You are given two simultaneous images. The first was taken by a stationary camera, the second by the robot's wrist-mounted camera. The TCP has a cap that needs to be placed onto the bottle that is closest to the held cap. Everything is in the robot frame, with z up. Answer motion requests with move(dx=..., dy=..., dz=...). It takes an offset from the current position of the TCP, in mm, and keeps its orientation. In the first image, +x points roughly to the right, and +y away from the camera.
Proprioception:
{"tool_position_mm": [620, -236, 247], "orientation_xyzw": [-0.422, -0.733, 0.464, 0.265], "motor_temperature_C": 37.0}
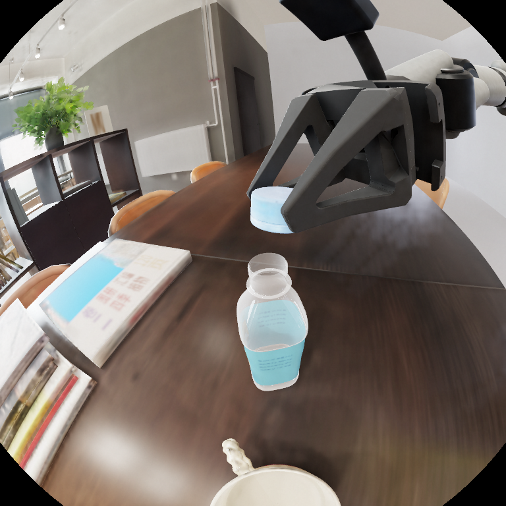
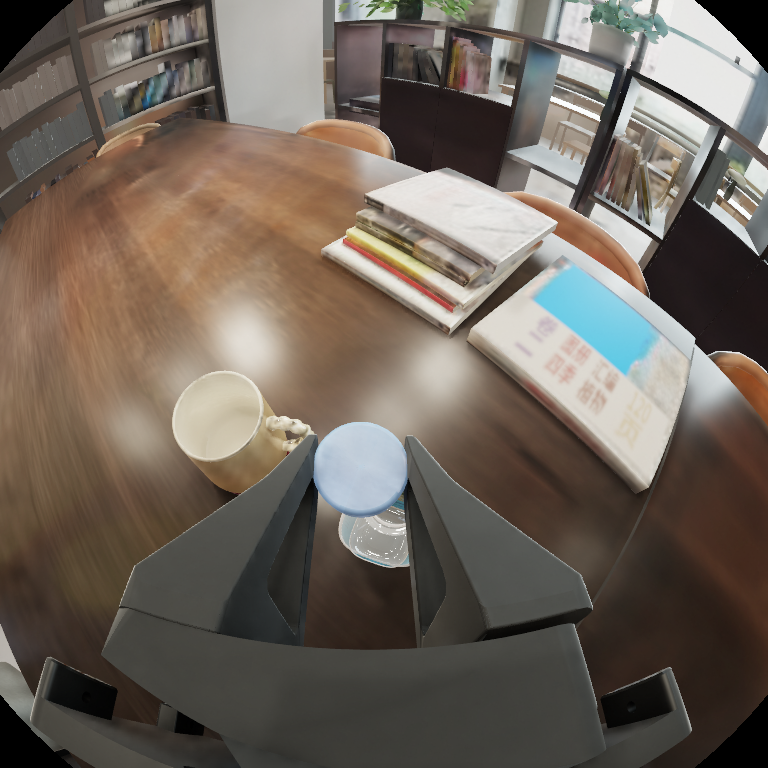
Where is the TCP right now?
[620, -236, 247]
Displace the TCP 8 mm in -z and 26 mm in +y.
move(dx=0, dy=26, dz=-8)
